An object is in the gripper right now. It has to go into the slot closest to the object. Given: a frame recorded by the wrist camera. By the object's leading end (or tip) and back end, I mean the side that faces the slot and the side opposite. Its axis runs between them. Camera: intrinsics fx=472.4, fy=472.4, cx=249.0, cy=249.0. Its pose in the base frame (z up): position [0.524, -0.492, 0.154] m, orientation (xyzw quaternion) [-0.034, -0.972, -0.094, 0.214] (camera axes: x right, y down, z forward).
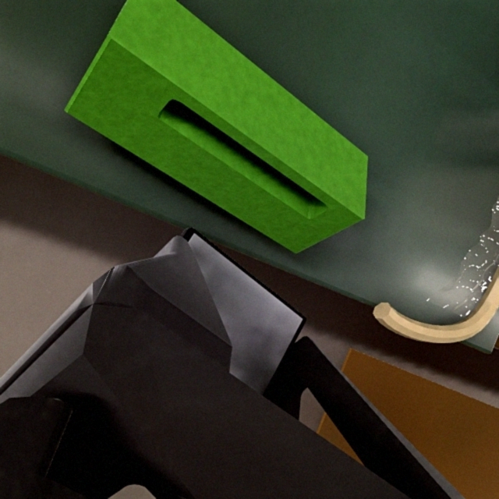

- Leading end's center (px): [249, 274]
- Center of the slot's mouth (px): [249, 165]
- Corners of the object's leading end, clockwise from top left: [185, 227], [191, 225], [308, 318], [299, 317]
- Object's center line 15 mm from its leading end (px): [226, 314]
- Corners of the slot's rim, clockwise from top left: [172, 96], [331, 208], [310, 220], [155, 116]
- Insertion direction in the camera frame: [0.17, -0.82, 0.55]
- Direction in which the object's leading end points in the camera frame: [0.49, -0.80, 0.36]
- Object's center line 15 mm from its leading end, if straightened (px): [241, 316]
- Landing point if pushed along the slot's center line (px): [255, 245]
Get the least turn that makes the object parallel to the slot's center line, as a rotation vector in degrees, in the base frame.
[13, -15, 8]
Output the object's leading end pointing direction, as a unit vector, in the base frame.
[-0.67, -0.70, -0.25]
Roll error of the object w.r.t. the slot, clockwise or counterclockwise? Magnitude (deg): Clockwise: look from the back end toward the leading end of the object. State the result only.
Counterclockwise, 1°
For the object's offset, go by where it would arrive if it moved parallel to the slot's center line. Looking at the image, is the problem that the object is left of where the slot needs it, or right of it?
It's right of it.
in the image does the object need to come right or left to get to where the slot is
left
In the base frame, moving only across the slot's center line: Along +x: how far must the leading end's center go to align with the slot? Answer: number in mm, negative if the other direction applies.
+12.3
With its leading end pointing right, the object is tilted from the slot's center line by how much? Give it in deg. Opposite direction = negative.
+18
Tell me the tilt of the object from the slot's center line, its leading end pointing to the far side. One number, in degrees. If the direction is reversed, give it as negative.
-11
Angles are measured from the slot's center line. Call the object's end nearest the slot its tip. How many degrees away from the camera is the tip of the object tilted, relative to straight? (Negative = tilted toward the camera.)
-11°
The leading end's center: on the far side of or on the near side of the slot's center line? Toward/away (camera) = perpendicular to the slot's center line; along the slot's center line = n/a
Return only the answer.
Far side
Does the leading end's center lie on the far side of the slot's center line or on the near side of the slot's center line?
Far side
